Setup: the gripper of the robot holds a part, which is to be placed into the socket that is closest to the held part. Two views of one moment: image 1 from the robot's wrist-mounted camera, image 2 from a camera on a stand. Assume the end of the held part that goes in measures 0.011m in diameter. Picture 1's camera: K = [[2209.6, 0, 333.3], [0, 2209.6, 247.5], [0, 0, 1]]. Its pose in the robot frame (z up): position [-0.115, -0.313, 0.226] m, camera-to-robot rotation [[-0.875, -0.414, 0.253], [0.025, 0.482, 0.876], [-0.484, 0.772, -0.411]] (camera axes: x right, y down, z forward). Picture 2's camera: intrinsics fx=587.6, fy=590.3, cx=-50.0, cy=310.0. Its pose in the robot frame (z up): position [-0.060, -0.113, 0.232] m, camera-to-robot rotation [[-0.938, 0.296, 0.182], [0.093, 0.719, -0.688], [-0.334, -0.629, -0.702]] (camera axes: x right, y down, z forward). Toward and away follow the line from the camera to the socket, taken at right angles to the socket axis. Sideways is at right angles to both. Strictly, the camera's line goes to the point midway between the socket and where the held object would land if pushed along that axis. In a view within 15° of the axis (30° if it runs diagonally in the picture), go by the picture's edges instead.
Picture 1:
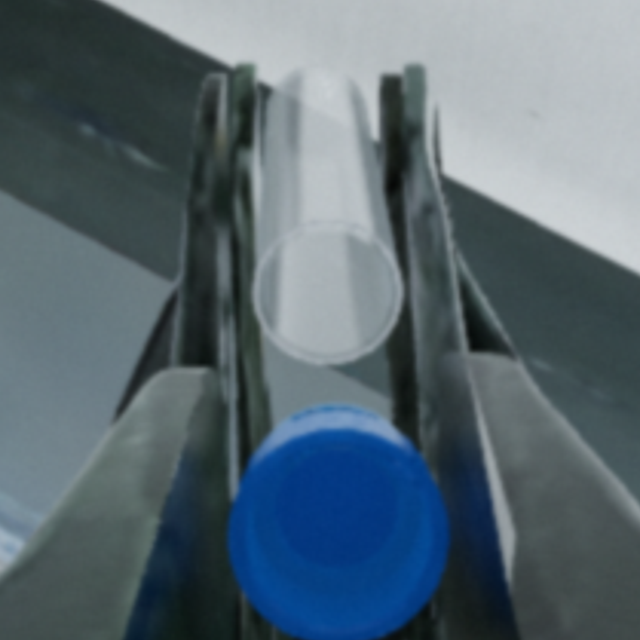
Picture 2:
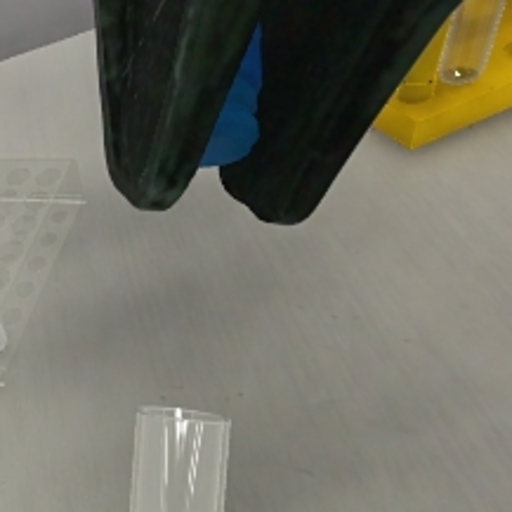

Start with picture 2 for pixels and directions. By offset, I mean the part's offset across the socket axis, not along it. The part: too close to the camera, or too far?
Too close
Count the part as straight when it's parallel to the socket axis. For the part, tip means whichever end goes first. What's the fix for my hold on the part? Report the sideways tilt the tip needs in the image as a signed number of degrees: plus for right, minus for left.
-6°
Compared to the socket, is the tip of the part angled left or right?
Right.
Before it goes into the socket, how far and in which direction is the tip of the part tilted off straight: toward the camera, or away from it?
8° toward the camera
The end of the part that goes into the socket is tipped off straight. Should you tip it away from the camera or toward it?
away
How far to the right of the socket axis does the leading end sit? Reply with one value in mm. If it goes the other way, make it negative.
1.3
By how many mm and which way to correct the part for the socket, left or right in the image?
1.3 mm left
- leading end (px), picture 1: (335, 482)
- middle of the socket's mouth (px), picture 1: (328, 292)
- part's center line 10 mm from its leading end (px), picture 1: (337, 513)
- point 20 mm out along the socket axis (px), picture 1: (332, 369)
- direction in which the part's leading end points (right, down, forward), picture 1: [-0.01, -0.09, 1.00]
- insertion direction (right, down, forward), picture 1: [-0.02, -0.26, 0.97]
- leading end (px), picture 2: (212, 152)
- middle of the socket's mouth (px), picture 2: (182, 413)
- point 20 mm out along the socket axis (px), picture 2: (193, 268)
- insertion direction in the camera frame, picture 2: [-0.08, 1.00, -0.02]
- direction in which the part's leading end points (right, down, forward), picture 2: [-0.05, 0.98, -0.18]
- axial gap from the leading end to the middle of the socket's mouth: 35.2 mm
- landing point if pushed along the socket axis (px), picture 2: (193, 417)
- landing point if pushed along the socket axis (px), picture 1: (326, 326)
